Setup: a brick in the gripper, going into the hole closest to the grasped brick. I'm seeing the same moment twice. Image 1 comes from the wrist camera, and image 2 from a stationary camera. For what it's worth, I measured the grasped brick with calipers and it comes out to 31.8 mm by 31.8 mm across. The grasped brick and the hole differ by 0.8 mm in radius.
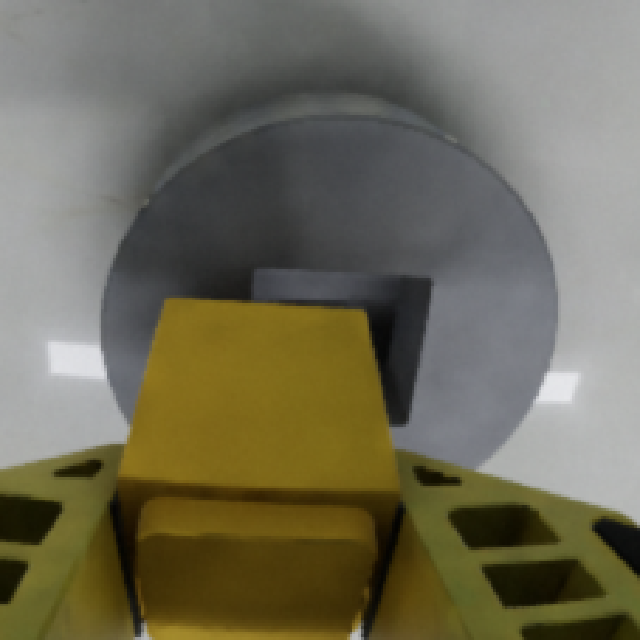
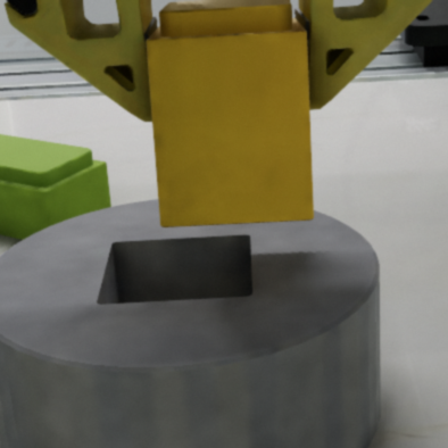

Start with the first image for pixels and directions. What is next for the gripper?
Tilt the brick's tail end 7° nearer to the camera, pivoting on its leading end. Shift the brick 14 mm to the right and 4 mm further from the camera. Then push it straight in.

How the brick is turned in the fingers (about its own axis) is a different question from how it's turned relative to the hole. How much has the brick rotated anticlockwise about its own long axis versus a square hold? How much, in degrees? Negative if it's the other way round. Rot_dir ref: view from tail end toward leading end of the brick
-1
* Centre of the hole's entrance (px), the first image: (336, 353)
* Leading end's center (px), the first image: (259, 382)
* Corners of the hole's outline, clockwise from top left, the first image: (253, 267), (434, 277), (407, 426), (245, 420)
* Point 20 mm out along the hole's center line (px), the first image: (346, 411)
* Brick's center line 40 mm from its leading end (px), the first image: (252, 580)
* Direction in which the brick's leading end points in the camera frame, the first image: [0.02, -0.48, 0.88]
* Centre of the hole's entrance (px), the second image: (178, 267)
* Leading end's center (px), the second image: (238, 204)
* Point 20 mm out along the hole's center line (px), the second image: (170, 184)
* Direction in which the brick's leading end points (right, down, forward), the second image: [0.05, 0.96, 0.27]
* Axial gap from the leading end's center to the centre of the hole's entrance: 15 mm
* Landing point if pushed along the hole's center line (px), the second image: (242, 267)
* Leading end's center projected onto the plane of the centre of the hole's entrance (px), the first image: (260, 340)
